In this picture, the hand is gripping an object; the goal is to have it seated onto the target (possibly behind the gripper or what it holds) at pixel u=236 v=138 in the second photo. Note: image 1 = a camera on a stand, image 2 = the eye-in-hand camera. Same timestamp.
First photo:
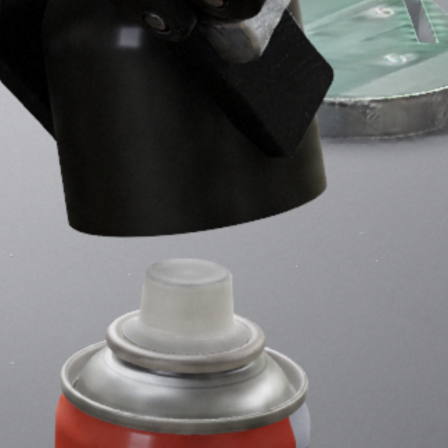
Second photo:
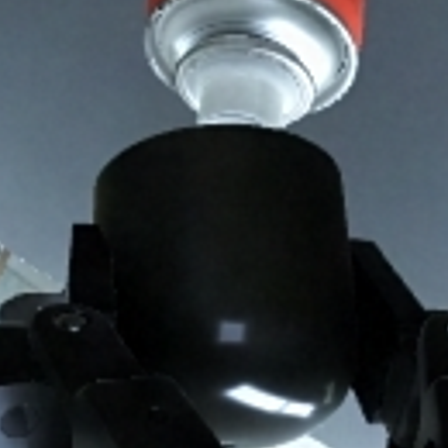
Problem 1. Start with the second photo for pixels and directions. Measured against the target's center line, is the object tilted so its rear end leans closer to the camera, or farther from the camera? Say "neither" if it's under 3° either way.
neither
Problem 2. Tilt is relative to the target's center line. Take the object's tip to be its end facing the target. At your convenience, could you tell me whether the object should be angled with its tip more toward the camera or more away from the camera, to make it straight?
Toward
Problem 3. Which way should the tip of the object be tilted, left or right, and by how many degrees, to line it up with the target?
Right, 11 degrees
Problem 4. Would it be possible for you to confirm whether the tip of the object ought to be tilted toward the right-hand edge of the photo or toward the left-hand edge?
It ought to be tilted toward the right-hand edge.
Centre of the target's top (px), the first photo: (188, 270)
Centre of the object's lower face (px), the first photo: (197, 203)
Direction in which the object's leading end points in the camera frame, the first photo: [0.15, 0.97, 0.20]
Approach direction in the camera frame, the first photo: [-0.03, 0.96, 0.29]
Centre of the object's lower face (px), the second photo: (218, 194)
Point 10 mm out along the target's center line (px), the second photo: (229, 177)
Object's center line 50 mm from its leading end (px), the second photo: (225, 429)
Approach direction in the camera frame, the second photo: [0.24, -0.83, 0.50]
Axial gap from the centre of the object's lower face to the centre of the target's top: 14.6 mm
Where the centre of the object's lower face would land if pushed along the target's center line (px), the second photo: (228, 136)
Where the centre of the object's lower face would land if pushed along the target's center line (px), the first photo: (195, 272)
